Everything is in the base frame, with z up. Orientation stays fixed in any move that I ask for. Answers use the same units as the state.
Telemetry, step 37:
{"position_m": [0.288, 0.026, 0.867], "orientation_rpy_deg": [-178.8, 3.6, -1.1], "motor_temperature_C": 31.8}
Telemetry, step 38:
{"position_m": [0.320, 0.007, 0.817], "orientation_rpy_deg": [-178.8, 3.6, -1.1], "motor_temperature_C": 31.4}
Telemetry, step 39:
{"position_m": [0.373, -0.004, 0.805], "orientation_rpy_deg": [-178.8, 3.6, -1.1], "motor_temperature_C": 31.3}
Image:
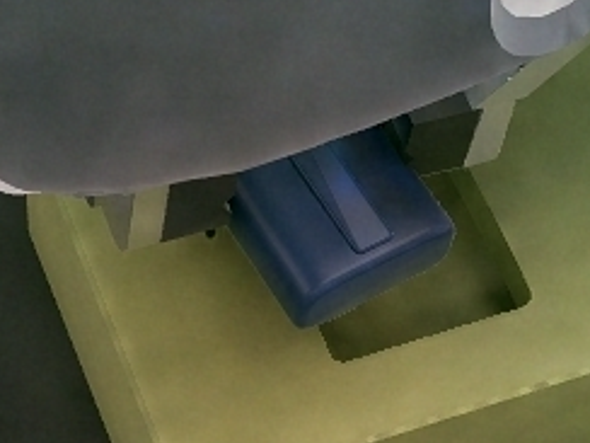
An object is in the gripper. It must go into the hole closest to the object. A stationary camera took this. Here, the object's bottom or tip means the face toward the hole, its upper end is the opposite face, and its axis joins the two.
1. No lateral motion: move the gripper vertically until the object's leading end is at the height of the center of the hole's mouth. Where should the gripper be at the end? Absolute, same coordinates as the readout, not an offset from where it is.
[0.373, -0.004, 0.799]
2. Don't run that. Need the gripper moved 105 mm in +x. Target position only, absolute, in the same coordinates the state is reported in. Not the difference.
[0.478, -0.004, 0.805]
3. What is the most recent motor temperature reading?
31.3 C
